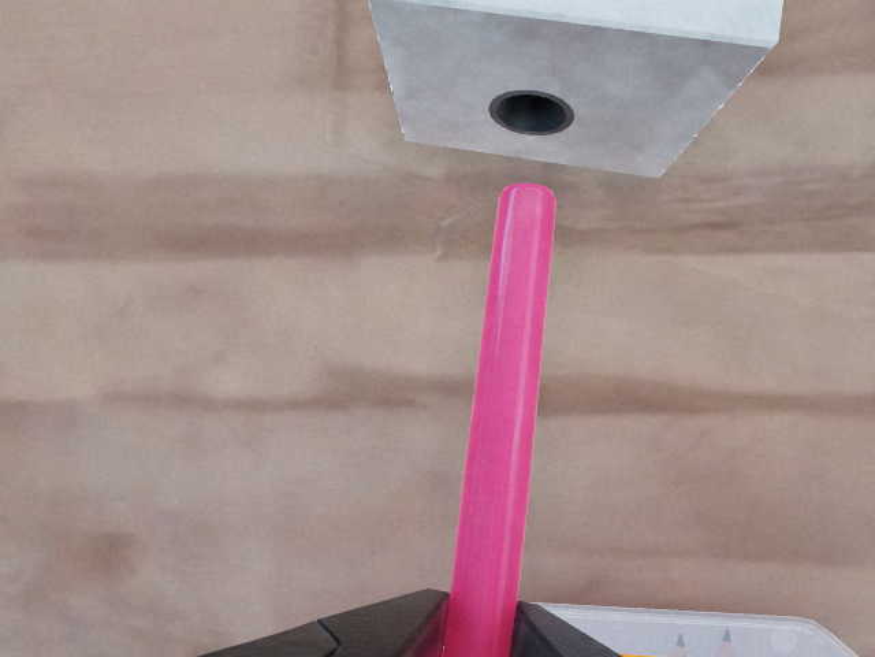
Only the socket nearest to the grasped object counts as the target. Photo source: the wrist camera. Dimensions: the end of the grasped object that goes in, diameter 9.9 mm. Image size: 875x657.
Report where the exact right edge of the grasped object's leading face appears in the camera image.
(557, 194)
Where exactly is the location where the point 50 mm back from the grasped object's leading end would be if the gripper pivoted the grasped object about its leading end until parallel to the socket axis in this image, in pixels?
(475, 496)
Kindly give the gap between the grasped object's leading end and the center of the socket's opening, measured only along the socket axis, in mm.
14.1 mm
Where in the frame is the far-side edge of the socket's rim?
(528, 131)
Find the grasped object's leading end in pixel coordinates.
(528, 192)
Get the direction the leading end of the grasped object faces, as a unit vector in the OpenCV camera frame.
[0.12, -0.99, 0.10]
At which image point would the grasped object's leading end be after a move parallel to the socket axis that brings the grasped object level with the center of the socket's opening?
(541, 113)
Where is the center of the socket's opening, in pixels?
(530, 114)
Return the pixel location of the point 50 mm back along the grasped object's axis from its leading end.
(494, 498)
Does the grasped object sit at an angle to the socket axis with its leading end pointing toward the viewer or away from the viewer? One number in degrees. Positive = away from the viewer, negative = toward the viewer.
-1
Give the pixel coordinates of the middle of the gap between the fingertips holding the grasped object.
(480, 612)
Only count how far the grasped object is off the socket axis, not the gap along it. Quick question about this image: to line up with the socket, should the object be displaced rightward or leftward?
It should be displaced leftward.
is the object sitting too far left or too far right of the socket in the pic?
too far right
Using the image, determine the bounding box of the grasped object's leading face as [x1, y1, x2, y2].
[499, 181, 557, 202]
